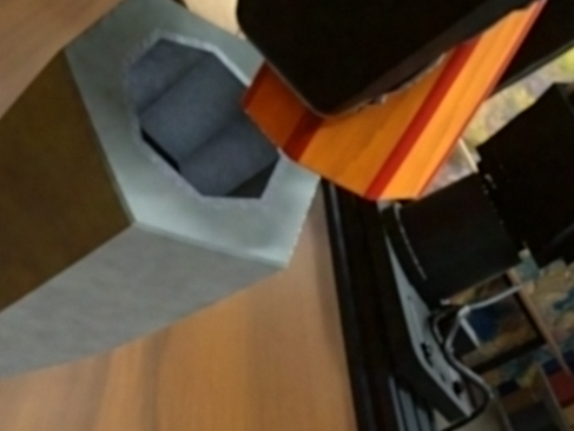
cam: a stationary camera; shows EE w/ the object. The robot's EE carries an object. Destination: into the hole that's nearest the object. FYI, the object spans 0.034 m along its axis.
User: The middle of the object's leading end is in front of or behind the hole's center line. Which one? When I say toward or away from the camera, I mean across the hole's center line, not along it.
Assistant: In front
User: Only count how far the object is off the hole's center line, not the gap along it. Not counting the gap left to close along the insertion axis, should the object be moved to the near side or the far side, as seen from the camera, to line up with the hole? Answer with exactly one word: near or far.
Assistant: far
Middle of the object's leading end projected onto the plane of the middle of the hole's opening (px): (241, 199)
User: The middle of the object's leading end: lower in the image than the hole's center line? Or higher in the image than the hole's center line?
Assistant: Lower
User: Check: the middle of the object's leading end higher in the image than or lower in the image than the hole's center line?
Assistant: Lower
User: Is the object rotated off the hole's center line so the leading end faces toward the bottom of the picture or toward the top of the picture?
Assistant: Down
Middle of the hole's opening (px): (208, 117)
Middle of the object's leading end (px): (332, 138)
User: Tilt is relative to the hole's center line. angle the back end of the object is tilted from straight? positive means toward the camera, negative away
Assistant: -11°
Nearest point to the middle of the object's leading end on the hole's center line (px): (290, 51)
